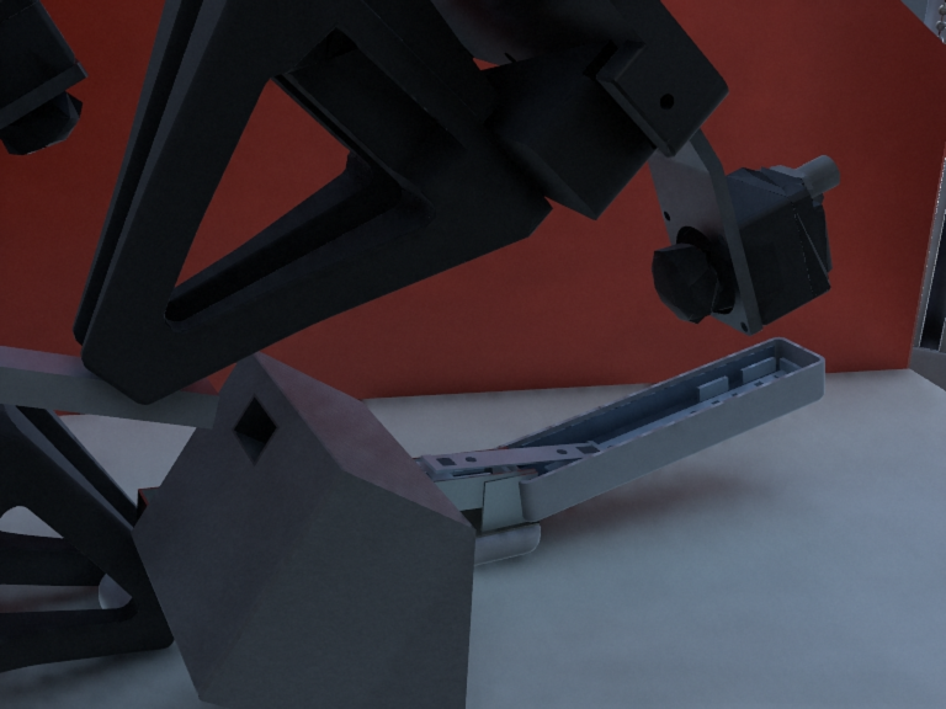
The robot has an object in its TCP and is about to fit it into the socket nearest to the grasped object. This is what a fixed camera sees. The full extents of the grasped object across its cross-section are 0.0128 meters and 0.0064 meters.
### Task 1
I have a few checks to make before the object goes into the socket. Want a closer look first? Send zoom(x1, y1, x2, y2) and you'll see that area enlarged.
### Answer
zoom(0, 130, 420, 550)
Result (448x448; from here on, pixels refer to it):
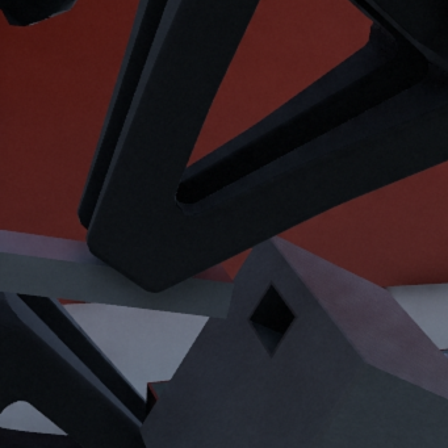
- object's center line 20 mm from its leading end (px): (105, 273)
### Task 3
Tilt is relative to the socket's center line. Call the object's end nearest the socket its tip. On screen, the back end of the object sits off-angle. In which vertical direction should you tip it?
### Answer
Up
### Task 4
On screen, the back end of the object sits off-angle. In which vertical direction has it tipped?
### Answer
Down
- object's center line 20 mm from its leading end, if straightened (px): (120, 243)
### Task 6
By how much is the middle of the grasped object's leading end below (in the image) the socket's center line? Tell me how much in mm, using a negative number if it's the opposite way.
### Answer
-1.1
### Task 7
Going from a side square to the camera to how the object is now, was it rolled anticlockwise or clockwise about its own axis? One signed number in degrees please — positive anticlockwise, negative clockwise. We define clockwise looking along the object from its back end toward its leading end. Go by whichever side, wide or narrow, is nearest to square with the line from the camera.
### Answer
-16.7
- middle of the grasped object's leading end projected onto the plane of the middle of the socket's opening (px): (279, 314)
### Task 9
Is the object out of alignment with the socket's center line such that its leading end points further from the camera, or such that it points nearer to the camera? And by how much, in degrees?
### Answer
8.8° nearer
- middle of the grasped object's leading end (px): (222, 289)
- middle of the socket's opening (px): (271, 318)
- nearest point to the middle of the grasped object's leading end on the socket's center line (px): (214, 293)
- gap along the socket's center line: 12.1 mm
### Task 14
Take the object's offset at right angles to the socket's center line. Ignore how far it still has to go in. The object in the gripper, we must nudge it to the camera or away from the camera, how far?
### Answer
Away from the camera, 2.2 mm.
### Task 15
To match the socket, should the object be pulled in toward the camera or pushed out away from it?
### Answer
Pushed out
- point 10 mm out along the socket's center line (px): (224, 297)
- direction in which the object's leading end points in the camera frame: [0.88, 0.15, 0.45]
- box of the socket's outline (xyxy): [249, 284, 295, 354]
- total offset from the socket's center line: 2.4 mm
